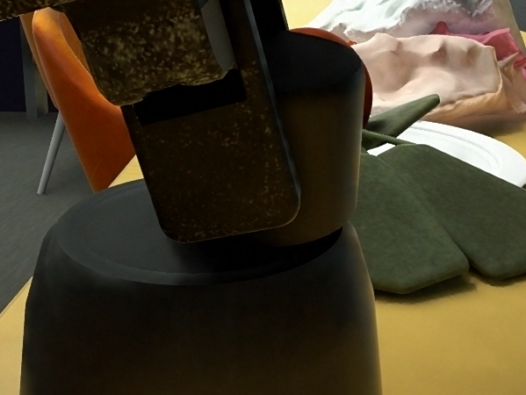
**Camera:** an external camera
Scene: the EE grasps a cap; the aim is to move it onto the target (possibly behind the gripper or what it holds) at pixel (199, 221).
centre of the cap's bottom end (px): (257, 191)
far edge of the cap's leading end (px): (253, 148)
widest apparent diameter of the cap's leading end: 197 px
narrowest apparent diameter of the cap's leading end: 98 px
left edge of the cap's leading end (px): (158, 190)
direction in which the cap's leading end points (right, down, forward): [0.00, 0.93, 0.36]
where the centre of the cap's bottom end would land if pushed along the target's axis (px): (257, 222)
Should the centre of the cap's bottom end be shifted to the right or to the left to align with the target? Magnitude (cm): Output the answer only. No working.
1.12 cm left
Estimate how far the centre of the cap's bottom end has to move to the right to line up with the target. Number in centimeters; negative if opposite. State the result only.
-1.12
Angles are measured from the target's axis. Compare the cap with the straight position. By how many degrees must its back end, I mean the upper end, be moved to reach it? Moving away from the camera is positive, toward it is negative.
+9°
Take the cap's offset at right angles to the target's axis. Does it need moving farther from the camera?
Yes.
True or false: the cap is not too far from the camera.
True
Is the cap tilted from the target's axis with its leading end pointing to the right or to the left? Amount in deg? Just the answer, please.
1° left
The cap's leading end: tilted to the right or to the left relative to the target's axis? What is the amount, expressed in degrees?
1° left
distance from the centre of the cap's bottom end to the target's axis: 1.12 cm
